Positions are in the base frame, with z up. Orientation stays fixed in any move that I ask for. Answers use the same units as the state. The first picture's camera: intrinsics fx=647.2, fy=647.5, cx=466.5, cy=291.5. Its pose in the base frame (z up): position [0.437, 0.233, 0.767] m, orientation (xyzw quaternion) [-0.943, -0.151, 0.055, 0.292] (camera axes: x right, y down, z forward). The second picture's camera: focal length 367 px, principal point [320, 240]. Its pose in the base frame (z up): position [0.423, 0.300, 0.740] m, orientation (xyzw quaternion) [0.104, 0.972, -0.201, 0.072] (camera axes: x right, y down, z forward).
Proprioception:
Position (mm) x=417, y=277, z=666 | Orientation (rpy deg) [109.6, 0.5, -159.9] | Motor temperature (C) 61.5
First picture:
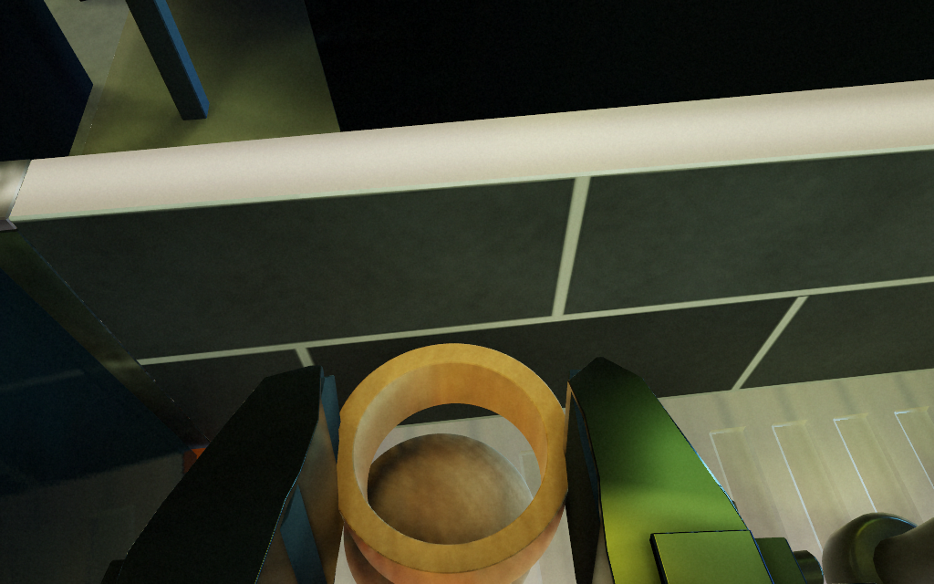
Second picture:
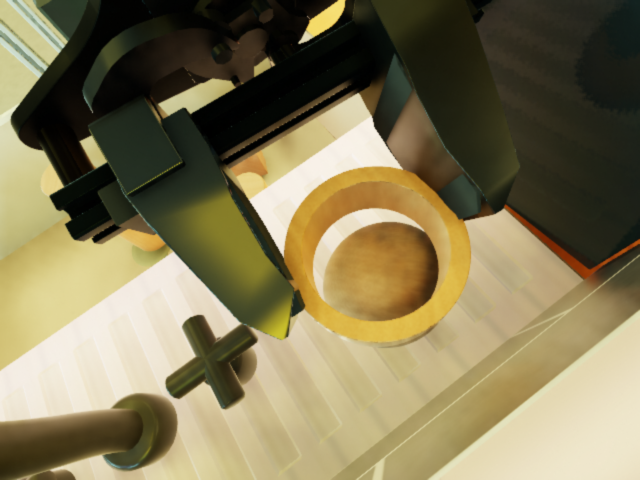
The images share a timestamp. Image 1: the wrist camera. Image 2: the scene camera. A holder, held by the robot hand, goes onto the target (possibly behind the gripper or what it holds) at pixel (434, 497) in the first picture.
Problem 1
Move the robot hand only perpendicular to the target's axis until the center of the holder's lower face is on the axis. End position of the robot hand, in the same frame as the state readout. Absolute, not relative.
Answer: x=413, y=275, z=666
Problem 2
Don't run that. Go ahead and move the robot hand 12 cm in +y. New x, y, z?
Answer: x=417, y=397, z=666
